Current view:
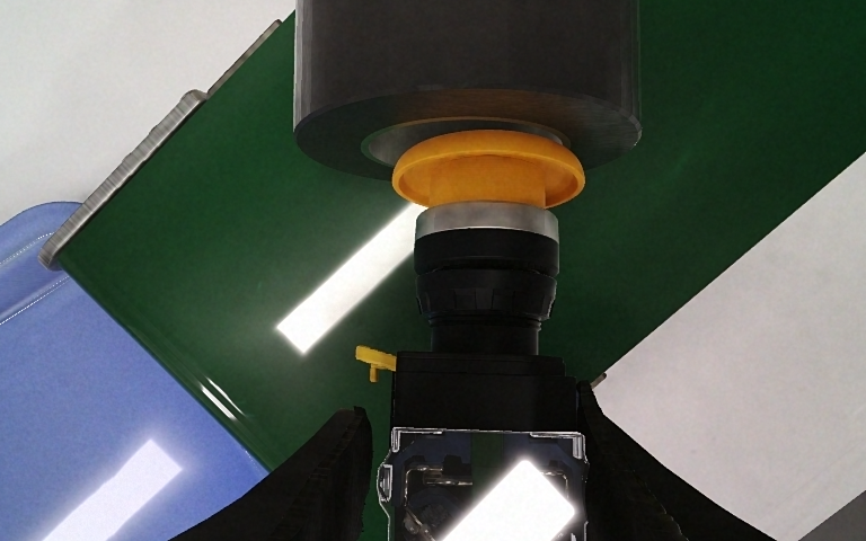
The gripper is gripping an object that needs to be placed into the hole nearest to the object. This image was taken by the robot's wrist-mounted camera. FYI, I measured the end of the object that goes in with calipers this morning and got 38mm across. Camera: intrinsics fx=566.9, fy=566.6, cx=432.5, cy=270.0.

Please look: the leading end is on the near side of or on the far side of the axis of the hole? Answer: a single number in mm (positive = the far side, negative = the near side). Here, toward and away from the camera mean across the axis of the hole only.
1
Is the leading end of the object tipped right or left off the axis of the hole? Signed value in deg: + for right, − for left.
1
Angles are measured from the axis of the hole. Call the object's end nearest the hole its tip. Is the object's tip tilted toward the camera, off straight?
No.
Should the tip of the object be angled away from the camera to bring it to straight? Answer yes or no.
no
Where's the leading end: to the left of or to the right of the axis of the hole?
right
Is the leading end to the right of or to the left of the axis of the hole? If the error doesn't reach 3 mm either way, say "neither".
right
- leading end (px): [486, 161]
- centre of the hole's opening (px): [464, 151]
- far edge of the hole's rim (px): [466, 173]
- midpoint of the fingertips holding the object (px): [480, 441]
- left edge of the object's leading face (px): [400, 161]
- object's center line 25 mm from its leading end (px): [485, 283]
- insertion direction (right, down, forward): [0.00, -1.00, 0.06]
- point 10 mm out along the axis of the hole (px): [464, 199]
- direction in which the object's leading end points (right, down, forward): [0.03, -0.98, 0.20]
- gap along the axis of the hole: 2 mm
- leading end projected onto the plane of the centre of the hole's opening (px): [486, 151]
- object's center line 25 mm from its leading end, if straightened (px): [487, 284]
